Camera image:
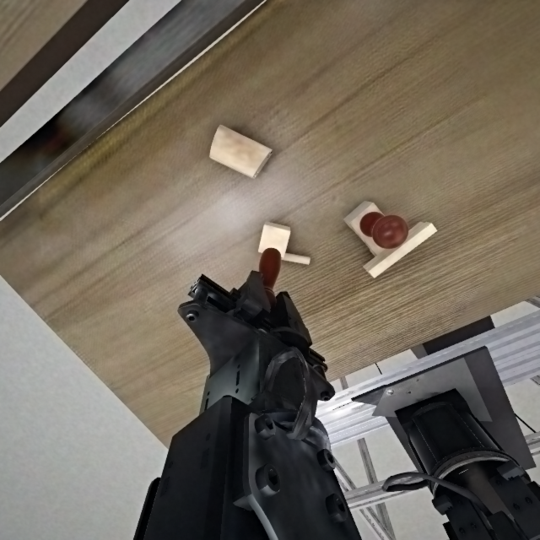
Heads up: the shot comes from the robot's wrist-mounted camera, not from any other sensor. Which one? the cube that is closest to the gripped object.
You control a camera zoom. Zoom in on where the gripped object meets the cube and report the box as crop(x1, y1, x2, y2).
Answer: crop(230, 210, 340, 320)
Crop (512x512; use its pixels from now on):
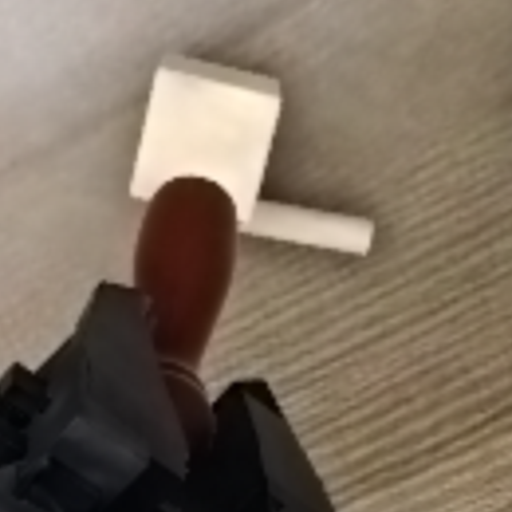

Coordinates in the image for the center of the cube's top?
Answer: (204, 149)

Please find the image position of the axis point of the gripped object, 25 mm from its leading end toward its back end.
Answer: (180, 283)

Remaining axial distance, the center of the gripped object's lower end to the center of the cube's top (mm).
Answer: Hard to tell from nearly end-on: about 24 to 52 mm. A side view would help.

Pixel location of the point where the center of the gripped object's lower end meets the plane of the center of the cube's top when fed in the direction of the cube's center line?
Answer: (201, 167)

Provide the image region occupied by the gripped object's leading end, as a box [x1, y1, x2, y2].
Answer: [149, 173, 237, 249]

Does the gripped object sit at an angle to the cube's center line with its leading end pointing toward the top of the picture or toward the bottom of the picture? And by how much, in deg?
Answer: 15.2 degrees up

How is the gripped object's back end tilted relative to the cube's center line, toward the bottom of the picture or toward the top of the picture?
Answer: down

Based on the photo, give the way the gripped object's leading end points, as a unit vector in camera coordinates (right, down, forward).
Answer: [0.10, -0.56, 0.82]

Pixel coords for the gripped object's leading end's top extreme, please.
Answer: (192, 172)

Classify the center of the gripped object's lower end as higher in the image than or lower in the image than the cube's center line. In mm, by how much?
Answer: 4.3 mm lower

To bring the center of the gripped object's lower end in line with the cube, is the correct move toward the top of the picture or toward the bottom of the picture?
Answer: up

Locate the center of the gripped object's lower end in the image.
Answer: (193, 211)

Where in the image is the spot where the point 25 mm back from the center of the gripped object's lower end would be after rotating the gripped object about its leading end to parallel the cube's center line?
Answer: (186, 250)
